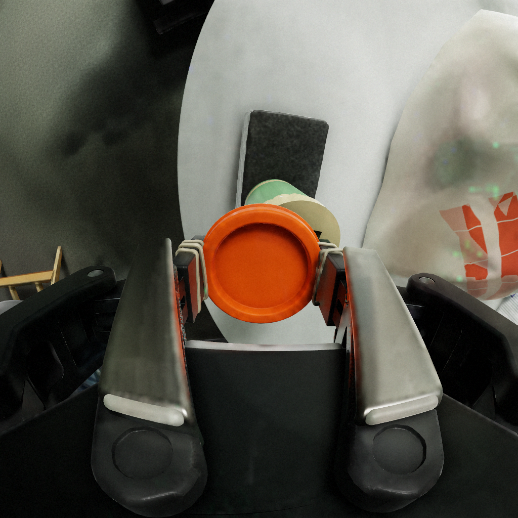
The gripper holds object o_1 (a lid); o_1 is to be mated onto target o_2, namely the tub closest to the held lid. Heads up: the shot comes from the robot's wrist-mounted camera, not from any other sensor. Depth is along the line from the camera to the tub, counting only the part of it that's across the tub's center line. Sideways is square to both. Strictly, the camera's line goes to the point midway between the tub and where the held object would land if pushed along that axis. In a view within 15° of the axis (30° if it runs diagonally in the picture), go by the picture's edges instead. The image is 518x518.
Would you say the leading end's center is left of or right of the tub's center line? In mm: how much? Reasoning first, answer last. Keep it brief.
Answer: Leading end at [261, 265], tub at [295, 247]
Gap along the axis ≈ 12.2 mm
Pushed straight on, it lands at [256, 250]
Its miss has a component of 37.1 px left
Scale that way ≈ 2.17 px/mm
Offset = 37.1 / 2.17 = 17.1 mm
=> left, 17.1 mm

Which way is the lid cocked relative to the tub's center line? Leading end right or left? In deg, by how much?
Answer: right, 4°

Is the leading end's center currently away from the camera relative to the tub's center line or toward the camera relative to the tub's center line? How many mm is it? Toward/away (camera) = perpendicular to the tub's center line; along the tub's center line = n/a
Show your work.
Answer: Leading end at [261, 265], tub at [295, 247]
Gap along the axis ≈ 12.2 mm
Pushed straight on, it lands at [256, 250]
Its miss has a component of 12.0 px toward the camera
Scale that way ≈ 1.79 px/mm
Offset = 12.0 / 1.79 = 6.7 mm
=> toward, 6.7 mm

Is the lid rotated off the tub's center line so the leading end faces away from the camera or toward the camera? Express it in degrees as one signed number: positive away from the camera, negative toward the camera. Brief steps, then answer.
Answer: Leading end at [261, 265]
10 mm back along its center line: [261, 275]
If it were straight, that would be at [265, 280]
The difference has a component of 5.5 px toward the camera
At about 2.03 px/mm, that's 5.5 / 2.03 = 2.7 mm
Its rear end leans asin(2.7 / 10) = 16° that way, so its leading end points away from the camera
=> 16

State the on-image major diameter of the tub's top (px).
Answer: 98 px

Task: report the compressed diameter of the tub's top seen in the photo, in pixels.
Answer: 80 px

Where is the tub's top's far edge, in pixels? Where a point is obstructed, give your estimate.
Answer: [307, 281]

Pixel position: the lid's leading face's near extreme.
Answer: [237, 207]

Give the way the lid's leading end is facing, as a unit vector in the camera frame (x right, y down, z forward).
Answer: [0.01, -0.36, 0.93]

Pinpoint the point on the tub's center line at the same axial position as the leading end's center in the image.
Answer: [303, 261]
